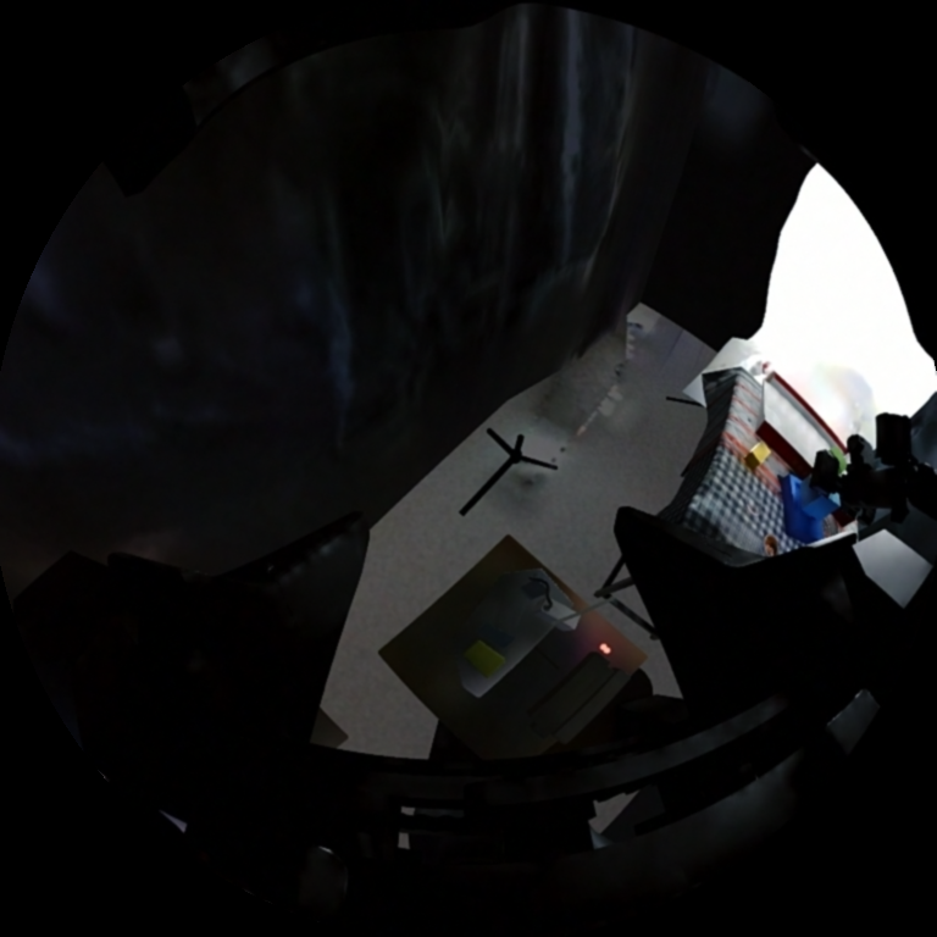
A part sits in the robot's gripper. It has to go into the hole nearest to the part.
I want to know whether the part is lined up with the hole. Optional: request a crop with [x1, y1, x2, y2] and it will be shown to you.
[740, 450, 870, 580]
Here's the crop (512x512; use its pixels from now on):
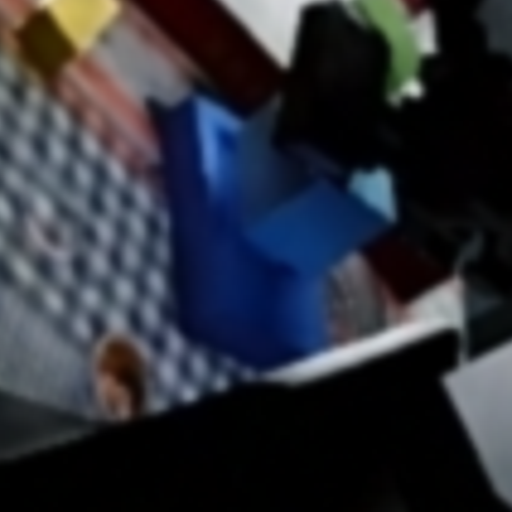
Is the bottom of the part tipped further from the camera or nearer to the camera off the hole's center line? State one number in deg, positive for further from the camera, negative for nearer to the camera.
+2.1
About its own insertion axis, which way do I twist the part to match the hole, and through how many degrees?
Counterclockwise, through 7.4 degrees.
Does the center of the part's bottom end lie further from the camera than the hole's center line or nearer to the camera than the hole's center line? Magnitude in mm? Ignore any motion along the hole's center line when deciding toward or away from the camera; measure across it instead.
Can't tell exactly from this view: probably between 12.0 mm nearer and 11.0 mm further. I'd look again from closer, or from another side.
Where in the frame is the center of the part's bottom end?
(273, 205)
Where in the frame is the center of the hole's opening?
(256, 198)
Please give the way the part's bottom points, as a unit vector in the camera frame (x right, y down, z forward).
[0.02, 0.53, 0.85]
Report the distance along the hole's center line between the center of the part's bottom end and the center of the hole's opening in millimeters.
Can't tell exactly from this far: roughly 0 to 55 mm. A closer look would help.
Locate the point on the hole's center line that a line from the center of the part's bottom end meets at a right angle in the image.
(267, 191)
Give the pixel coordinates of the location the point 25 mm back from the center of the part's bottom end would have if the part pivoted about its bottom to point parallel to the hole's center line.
(309, 182)
